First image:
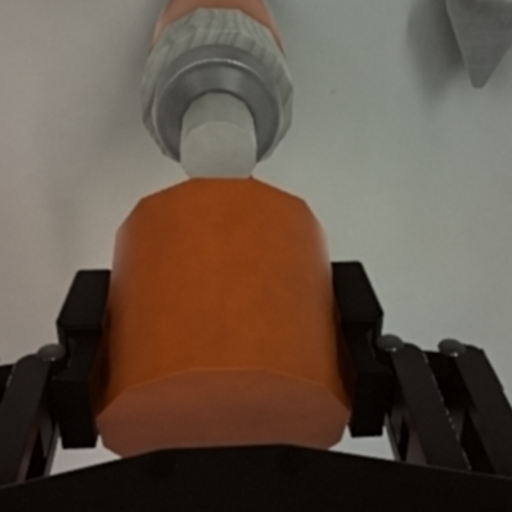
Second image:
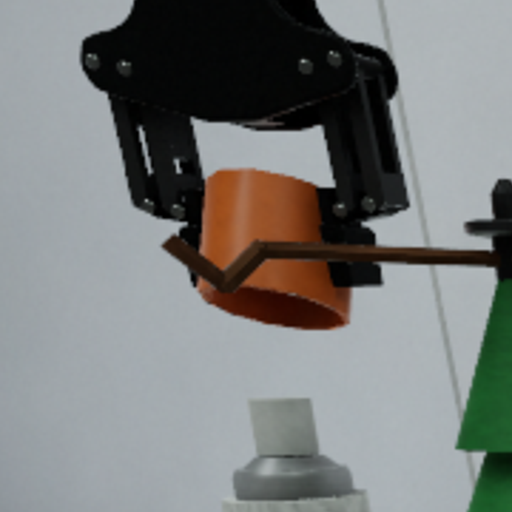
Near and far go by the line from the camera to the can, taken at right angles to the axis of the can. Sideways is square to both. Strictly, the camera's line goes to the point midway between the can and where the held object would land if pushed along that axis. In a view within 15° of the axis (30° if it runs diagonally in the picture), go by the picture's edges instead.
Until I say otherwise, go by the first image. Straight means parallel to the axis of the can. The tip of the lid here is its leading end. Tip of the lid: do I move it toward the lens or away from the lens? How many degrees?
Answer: Away from the lens, 19°
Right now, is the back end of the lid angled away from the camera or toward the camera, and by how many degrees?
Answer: Away from the camera, 19 degrees
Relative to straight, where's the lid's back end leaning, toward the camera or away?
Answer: It's leaning away from the camera.
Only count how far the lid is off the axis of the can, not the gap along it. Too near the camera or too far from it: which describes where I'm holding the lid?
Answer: Too far from it.
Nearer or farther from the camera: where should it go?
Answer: nearer
